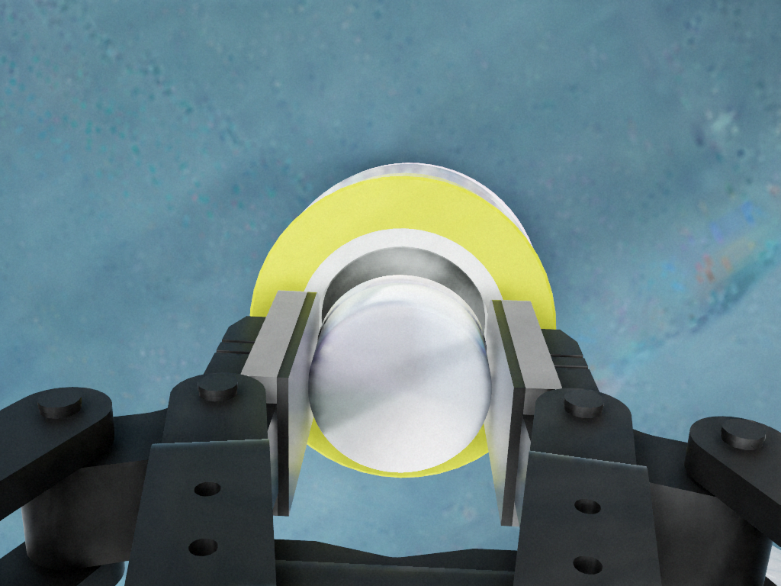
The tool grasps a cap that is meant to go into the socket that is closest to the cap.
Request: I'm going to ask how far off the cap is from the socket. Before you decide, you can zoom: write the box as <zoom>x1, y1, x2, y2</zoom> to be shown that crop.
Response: <zoom>220, 100, 620, 500</zoom>
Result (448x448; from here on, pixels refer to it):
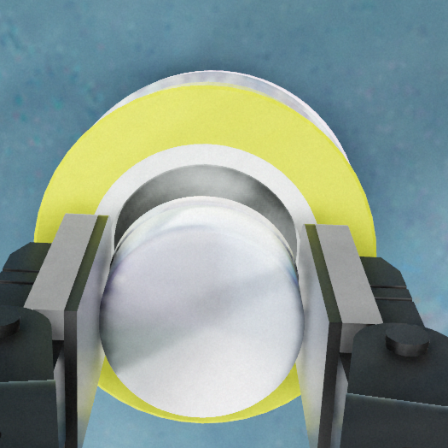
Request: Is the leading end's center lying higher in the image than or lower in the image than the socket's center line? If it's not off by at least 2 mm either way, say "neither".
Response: Lower
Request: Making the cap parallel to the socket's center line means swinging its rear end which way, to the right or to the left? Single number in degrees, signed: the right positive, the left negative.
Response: 0
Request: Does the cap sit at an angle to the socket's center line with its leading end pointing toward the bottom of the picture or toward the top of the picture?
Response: Up
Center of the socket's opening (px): (203, 259)
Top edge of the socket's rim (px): (204, 161)
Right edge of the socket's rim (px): (302, 259)
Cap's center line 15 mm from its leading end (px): (201, 317)
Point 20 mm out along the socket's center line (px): (201, 285)
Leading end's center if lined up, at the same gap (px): (203, 261)
